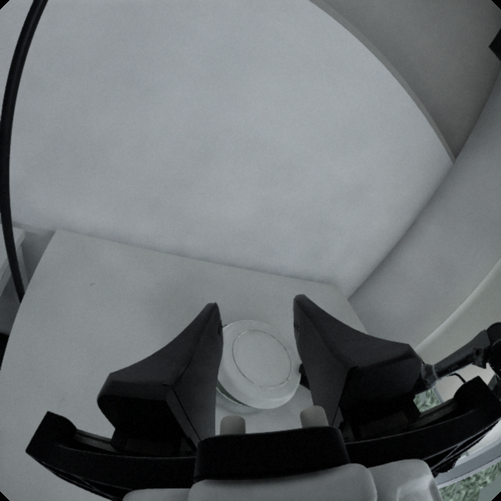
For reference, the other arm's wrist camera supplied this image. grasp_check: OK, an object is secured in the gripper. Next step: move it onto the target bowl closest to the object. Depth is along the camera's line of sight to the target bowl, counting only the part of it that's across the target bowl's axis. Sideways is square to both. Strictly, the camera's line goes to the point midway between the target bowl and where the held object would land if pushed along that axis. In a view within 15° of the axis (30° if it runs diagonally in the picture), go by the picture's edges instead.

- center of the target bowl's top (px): (250, 362)
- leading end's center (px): (258, 362)
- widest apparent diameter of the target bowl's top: 96 px
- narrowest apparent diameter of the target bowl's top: 74 px
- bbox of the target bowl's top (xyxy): [204, 323, 291, 407]
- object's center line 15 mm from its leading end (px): (262, 358)
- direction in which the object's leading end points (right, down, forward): [-0.47, 0.74, 0.49]
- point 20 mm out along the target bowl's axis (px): (255, 357)
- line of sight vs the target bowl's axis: 39.1 degrees
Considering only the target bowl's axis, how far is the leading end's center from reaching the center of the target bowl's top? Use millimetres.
Unclear at this size: roughly 10 to 58 mm. A closer look would help.
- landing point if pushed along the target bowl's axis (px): (253, 366)
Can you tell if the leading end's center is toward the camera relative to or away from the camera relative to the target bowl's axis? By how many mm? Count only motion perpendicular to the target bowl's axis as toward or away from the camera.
Unclear from this view: somewhere between 7.0 mm toward and 4.0 mm away. I'd look again from closer, or from another side.
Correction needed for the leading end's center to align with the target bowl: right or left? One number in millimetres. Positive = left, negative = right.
9.4
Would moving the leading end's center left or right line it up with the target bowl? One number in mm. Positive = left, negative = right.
9.4
